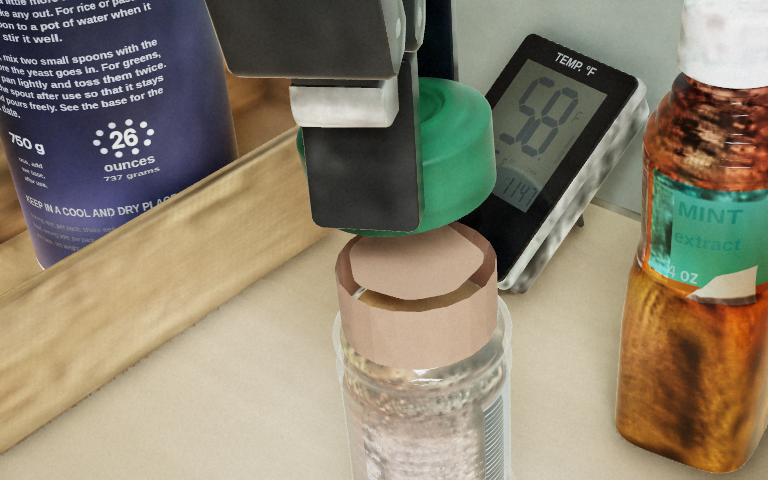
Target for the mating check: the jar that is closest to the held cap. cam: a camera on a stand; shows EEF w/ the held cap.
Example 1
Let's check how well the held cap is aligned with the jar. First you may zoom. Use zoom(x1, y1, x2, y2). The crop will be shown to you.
zoom(320, 60, 640, 380)
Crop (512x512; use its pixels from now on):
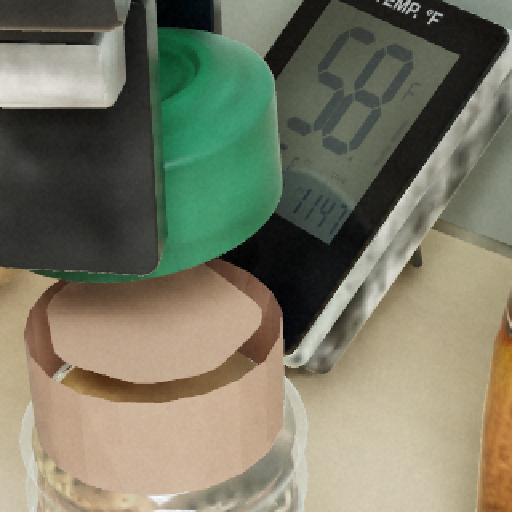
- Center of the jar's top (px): (150, 315)
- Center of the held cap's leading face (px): (134, 201)
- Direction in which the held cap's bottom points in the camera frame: [0.16, 0.83, 0.54]
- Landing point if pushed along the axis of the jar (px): (141, 291)
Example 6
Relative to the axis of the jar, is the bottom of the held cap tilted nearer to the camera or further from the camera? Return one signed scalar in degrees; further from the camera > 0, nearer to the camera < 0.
-2
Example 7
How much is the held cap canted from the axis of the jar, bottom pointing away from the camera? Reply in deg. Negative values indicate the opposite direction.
-2
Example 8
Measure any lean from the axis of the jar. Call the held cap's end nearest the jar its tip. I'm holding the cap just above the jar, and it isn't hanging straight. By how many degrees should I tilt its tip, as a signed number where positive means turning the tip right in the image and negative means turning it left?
-5°
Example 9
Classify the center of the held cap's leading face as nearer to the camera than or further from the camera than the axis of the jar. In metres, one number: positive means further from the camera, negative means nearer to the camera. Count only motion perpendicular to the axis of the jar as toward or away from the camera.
0.0059
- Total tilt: 5°
